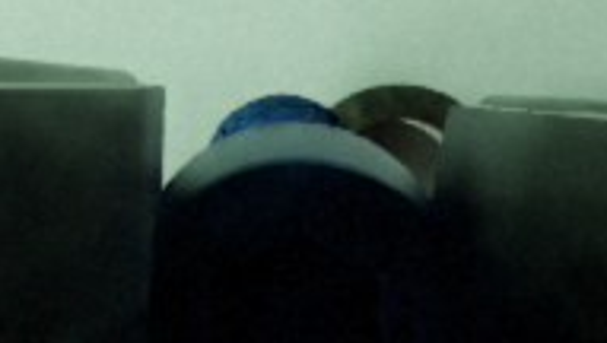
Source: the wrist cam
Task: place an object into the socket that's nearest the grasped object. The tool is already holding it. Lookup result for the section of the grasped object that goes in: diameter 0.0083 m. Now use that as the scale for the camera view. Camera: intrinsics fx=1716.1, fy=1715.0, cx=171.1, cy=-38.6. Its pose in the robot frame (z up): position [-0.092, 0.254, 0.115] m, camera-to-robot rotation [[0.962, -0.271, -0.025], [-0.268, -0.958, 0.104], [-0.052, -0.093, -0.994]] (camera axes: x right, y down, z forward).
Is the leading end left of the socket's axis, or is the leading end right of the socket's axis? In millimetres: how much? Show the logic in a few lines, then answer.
Leading end at [282, 170], socket at [399, 196]
Gap along the axis ≈ 9.2 mm
Pushed straight in, it lands at [280, 166]
Its miss has a component of 119.0 px left
Scale that way ≈ 17.6 px/mm
Offset = 119.0 / 17.6 = 6.8 mm
So: 6.8 mm left

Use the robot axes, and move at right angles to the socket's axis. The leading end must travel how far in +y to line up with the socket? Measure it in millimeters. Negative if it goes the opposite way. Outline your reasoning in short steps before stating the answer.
Move right ≈ 6.8 mm, along [0.96, -0.27, 0.00]
Move down in the image ≈ 1.7 mm, along [-0.27, -0.96, 0.00]
y: 6.8 × -0.27 + 1.7 × -0.96 = -3.5 mm
So: -3.5

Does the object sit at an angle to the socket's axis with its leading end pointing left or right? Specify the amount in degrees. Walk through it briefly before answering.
Leading end at [282, 170]
20 mm back along its center line: [289, 271]
If it were straight, that would be at [288, 184]
The difference has a component of 0.3 px right
At about 24.9 px/mm, that's 0.3 / 24.9 = 0.0 mm
Its back end leans asin(0.0 / 20) = 0° that way
So: 0°

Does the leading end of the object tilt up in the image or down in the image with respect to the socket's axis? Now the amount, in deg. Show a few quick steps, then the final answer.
Leading end at [282, 170]
20 mm back along its center line: [289, 271]
If it were straight, that would be at [288, 184]
The difference has a component of 87.8 px down in the image
At about 25.08 px/mm, that's 87.8 / 25.08 = 3.5 mm
Its back end leans asin(3.5 / 20) = 10° that way, so its leading end points up in the image
So: 10° up

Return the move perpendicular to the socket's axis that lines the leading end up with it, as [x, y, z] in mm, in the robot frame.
[6.0, -3.5, 0.0]

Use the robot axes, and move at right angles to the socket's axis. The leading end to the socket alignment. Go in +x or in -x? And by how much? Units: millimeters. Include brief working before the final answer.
Move right ≈ 6.8 mm, along [0.96, -0.27, 0.00]
Move down in the image ≈ 1.7 mm, along [-0.27, -0.96, 0.00]
x: 6.8 × 0.96 + 1.7 × -0.27 = 6.1 mm
So: 6.1 mm +x

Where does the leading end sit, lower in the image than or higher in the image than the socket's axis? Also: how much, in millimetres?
1.7 mm higher

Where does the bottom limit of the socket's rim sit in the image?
[400, 276]

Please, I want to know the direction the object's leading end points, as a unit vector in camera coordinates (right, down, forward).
[0.05, -0.08, 1.00]

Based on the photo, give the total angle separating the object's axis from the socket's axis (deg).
10
